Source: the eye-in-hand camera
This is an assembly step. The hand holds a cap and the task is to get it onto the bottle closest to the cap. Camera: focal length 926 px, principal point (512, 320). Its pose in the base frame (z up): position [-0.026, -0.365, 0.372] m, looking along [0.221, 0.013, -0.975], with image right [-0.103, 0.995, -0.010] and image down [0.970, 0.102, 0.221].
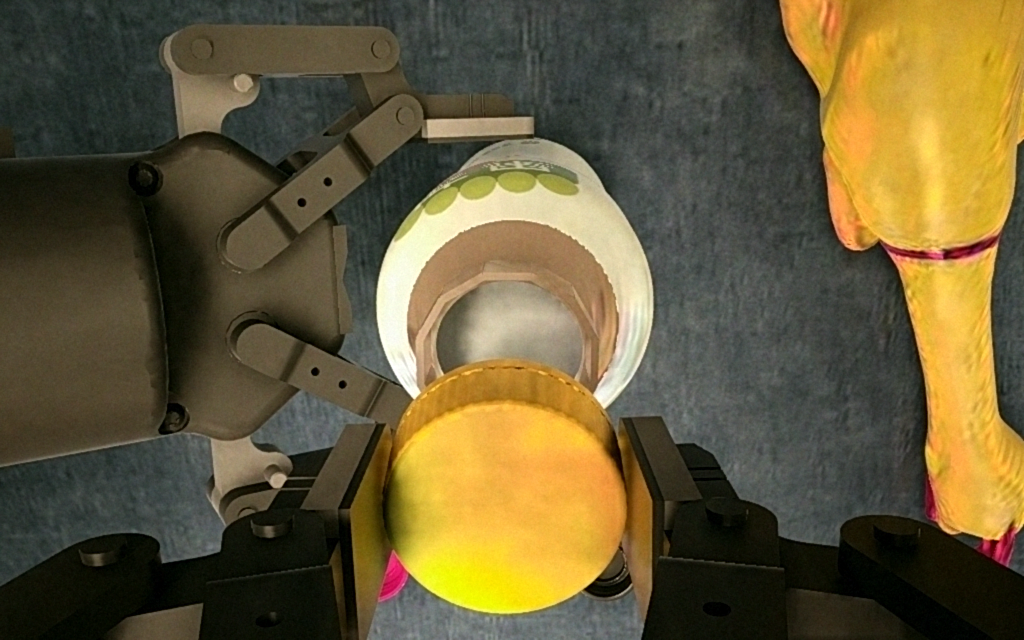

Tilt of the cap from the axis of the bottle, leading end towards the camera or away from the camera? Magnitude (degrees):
towards, 7.5 degrees
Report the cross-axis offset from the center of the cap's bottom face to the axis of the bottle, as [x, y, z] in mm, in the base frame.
[-15.0, -1.4, 0.0]
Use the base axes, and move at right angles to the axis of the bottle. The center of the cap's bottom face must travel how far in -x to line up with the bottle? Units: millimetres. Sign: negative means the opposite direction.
15.0
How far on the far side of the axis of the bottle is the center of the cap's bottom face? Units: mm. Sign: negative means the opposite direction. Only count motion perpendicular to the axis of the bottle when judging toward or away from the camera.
15.0
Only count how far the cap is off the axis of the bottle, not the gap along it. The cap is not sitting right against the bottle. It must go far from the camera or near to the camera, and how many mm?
Near to the camera, by 15.0 mm.
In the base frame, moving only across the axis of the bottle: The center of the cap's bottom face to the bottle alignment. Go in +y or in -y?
-y
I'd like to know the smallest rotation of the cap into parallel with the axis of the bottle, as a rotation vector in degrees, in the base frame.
[1, -7, 0]
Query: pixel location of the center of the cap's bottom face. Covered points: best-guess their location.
(506, 462)
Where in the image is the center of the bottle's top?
(507, 362)
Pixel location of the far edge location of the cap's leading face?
(501, 558)
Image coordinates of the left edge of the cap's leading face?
(392, 457)
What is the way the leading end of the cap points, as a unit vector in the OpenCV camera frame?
[0.01, -0.35, 0.94]
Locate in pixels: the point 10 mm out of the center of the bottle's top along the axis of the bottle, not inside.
(506, 378)
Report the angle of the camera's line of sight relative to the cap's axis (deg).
29.0 degrees
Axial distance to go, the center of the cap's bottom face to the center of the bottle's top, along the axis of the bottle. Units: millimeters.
9.9 mm
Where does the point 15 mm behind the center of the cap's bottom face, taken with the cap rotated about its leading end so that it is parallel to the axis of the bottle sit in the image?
(504, 497)
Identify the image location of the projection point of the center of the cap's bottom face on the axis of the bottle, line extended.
(506, 378)
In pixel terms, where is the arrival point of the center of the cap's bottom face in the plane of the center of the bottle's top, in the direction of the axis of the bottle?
(506, 442)
